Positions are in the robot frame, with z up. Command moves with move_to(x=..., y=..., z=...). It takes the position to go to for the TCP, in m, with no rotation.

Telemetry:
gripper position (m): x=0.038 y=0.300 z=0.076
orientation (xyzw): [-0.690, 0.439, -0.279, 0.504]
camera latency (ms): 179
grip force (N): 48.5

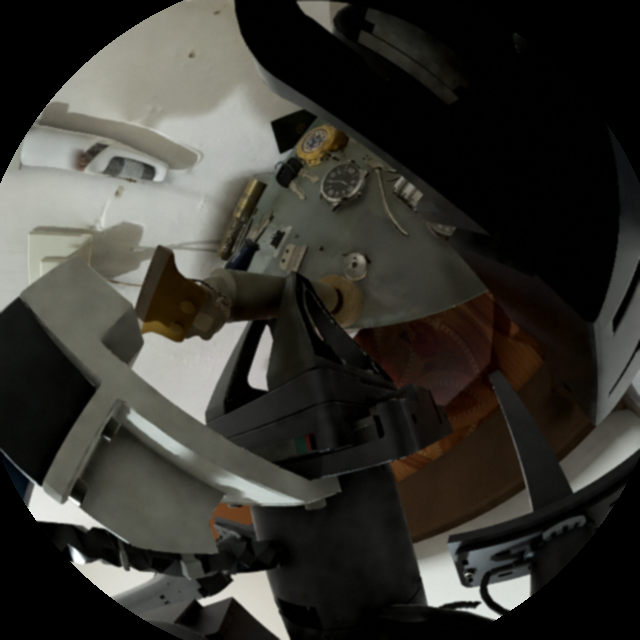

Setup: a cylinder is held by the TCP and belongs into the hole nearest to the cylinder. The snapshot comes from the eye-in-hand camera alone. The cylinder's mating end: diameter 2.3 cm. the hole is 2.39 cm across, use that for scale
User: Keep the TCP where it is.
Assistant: move_to(x=0.038, y=0.300, z=0.076)
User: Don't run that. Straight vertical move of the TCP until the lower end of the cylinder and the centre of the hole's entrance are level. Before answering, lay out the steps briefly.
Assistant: Now at x=0.038 y=0.300 z=0.076
Move by x=0.000 y=0.000 z=-0.002
x: 0.038 + 0.000 = 0.038
y: 0.300 + 0.000 = 0.300
z: 0.076 - 0.002 = 0.074
=> move_to(x=0.038, y=0.300, z=0.074)
